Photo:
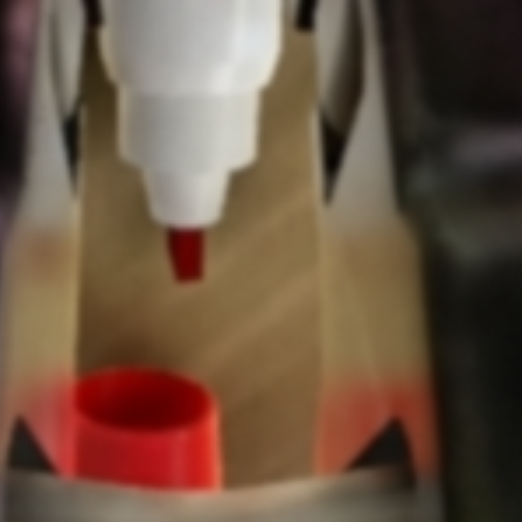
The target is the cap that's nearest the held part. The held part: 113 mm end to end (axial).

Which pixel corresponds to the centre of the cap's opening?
[139, 399]
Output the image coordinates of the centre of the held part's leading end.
[186, 277]
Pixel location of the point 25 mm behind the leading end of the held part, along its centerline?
[192, 35]
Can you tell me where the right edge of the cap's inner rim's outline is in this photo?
[208, 401]
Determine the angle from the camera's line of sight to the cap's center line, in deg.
60.9 degrees
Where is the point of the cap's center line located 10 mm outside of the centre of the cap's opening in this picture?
[140, 317]
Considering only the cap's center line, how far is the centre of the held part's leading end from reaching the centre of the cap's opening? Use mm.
15.5 mm
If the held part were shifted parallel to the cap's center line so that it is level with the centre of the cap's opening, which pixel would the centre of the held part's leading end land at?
[182, 409]
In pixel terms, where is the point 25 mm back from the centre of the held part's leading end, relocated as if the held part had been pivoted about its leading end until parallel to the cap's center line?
[192, 33]
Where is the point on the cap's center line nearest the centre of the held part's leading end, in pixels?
[141, 269]
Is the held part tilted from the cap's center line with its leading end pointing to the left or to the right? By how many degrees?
right, 0.2 degrees
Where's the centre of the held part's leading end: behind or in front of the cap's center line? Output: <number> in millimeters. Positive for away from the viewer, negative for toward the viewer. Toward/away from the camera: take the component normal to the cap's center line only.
-1.8
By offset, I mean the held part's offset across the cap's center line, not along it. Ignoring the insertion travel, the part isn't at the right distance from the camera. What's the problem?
It's too close to the camera.
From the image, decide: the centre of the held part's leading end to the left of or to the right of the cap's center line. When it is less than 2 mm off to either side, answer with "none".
right
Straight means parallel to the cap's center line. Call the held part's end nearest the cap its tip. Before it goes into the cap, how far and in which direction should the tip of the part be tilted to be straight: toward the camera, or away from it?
2.5° toward the camera
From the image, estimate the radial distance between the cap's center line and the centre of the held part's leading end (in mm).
4.7 mm
